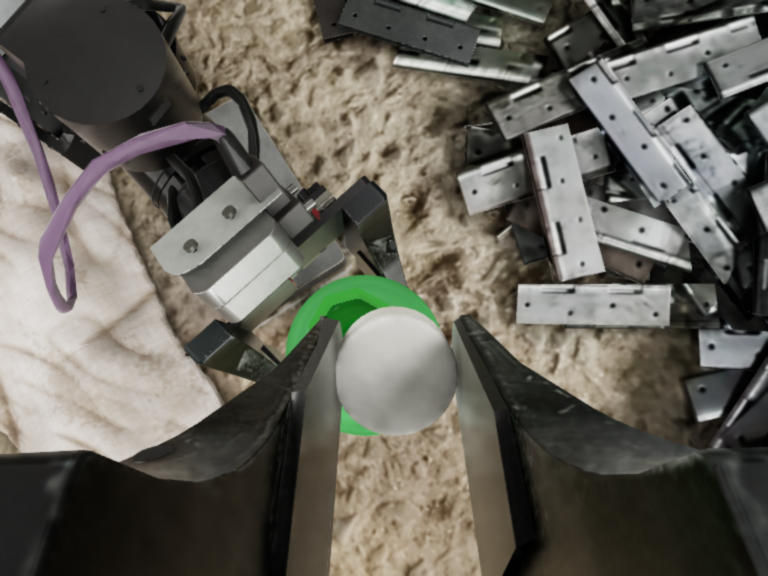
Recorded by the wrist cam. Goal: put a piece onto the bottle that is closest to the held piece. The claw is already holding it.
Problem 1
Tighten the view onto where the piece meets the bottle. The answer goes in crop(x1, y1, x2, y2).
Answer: crop(240, 220, 530, 510)
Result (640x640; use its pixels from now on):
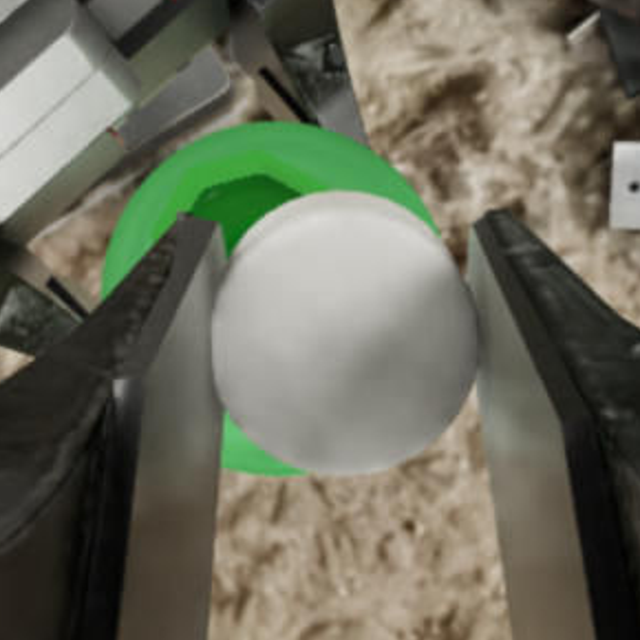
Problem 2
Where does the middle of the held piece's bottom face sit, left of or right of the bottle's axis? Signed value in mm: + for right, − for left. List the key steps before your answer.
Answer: Lower end at [340, 313], bottle at [247, 244]
Gap along the axis ≈ 5.9 mm
Pushed straight on, it lands at [339, 315]
Its miss has a component of 92.5 px right
Scale that way ≈ 7.97 px/mm
Offset = 92.5 / 7.97 = 11.6 mm
Final answer: 11.6
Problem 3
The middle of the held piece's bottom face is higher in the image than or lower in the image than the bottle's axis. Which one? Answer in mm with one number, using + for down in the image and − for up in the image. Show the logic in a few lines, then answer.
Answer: Lower end at [340, 313], bottle at [247, 244]
Gap along the axis ≈ 5.9 mm
Pushed straight on, it lands at [339, 315]
Its miss has a component of 71.2 px down in the image
Scale that way ≈ 7.99 px/mm
Offset = 71.2 / 7.99 = 8.9 mm
Final answer: 8.9
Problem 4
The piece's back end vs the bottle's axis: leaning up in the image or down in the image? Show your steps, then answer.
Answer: Lower end at [340, 313]
10 mm back along its center line: [342, 333]
If it were straight, that would be at [341, 308]
The difference has a component of 24.7 px down in the image
At about 8.98 px/mm, that's 24.7 / 8.98 = 2.8 mm
Its back end leans asin(2.8 / 10) = 16° that way, so its lower end points up in the image
Final answer: down
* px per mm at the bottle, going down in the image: 7.9
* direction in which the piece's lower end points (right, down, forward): [-0.01, -0.10, 0.99]
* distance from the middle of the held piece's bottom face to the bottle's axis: 14.6 mm
